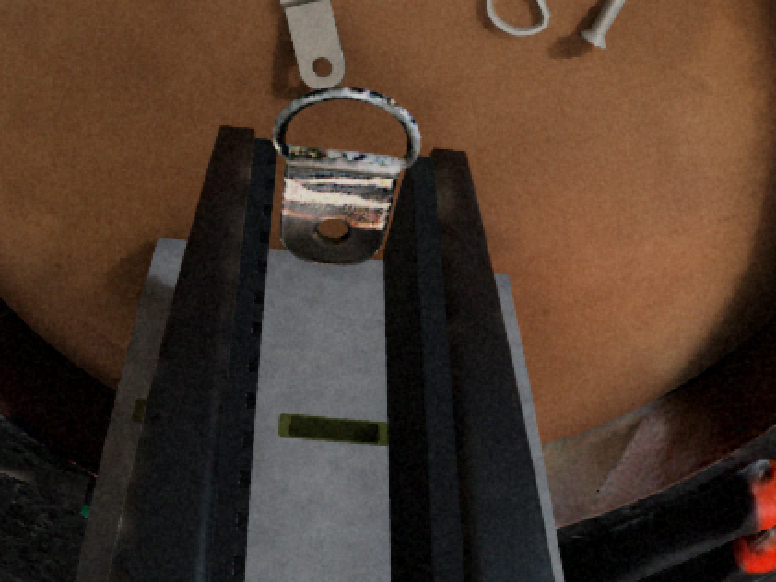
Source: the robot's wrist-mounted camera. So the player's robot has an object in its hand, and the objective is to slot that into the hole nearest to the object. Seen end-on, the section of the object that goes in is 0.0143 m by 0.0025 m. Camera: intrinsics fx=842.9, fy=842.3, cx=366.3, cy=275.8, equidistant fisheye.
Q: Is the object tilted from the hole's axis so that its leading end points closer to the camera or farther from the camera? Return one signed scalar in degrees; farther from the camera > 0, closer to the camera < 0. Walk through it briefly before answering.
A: Leading end at (327, 263)
30 mm back along its center line: (354, 91)
If it were straight, that would be at (356, 75)
The difference has a component of 14.7 px closer to the camera
At about 3.96 px/mm, that's 14.7 / 3.96 = 3.7 mm
Its back end leans asin(3.7 / 30) = 7° that way, so its leading end points farther from the camera
=> 7
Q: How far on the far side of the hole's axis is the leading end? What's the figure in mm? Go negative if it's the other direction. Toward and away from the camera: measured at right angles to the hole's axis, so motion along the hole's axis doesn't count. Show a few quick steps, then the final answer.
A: Leading end at (327, 263), hole at (333, 429)
Gap along the axis ≈ 41.8 mm
Pushed straight in, it lands at (300, 441)
Its miss has a component of 17.3 px closer to the camera
Scale that way ≈ 4.41 px/mm
Offset = 17.3 / 4.41 = 3.9 mm
=> -3.9
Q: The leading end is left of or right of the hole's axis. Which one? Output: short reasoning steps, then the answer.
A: Leading end at (327, 263), hole at (333, 429)
Gap along the axis ≈ 41.8 mm
Pushed straight in, it lands at (300, 441)
Its miss has a component of 30.7 px left
Scale that way ≈ 5.63 px/mm
Offset = 30.7 / 5.63 = 5.5 mm
=> Left
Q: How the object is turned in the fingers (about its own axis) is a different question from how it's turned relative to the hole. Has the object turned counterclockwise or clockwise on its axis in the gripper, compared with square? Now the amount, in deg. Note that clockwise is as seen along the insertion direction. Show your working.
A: Across its leading end, its midline runs from (291, 259) to (363, 266)
Square in the fingers, that would run from (291, 260) to (363, 265)
So it's rolled about 2° clockwise
=> 2° clockwise
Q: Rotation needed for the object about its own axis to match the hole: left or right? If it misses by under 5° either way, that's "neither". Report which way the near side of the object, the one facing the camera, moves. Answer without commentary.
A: neither
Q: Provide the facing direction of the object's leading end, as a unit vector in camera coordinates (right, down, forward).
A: [-0.14, 0.66, 0.74]
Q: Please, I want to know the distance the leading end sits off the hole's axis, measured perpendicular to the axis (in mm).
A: 6.7
